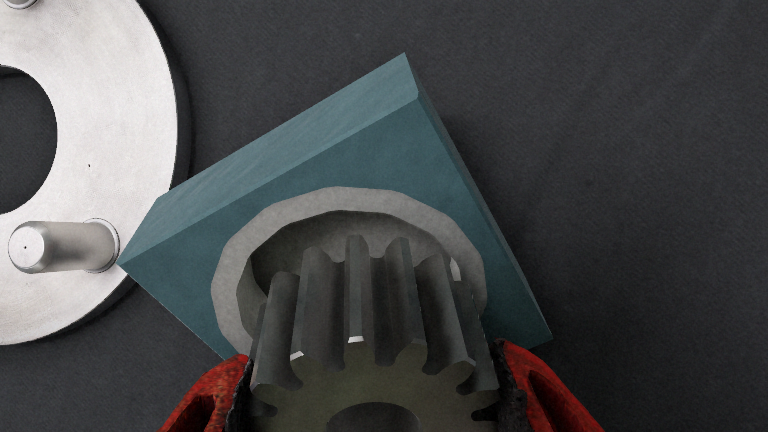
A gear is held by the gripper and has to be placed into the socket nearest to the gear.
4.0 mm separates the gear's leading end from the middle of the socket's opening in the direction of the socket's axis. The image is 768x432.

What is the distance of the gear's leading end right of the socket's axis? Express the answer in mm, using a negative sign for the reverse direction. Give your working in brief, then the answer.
Leading end at (368, 320), socket at (351, 305)
Gap along the axis ≈ 4.0 mm
Pushed straight in, it lands at (367, 306)
Its miss has a component of 15.7 px right
Scale that way ≈ 4.85 px/mm
Offset = 15.7 / 4.85 = 3.2 mm
Answer: 3.2
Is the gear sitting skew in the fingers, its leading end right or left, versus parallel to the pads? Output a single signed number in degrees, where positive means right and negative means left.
-1
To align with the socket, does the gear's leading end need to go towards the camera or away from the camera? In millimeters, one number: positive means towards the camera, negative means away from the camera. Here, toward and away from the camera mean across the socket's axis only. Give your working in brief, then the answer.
Leading end at (368, 320), socket at (351, 305)
Gap along the axis ≈ 4.0 mm
Pushed straight in, it lands at (367, 306)
Its miss has a component of 1.2 px away from the camera
Scale that way ≈ 3.62 px/mm
Offset = 1.2 / 3.62 = 0.3 mm
Answer: 0.3
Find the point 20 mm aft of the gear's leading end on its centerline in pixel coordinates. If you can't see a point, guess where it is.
(371, 405)
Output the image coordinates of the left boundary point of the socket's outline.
(237, 309)
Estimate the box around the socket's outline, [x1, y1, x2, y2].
[237, 211, 462, 381]
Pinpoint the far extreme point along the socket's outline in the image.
(354, 381)
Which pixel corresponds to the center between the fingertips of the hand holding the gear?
(371, 377)
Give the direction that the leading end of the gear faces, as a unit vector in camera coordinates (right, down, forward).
[-0.06, -0.54, 0.84]
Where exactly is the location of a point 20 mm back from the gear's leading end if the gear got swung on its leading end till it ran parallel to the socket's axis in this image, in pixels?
(371, 405)
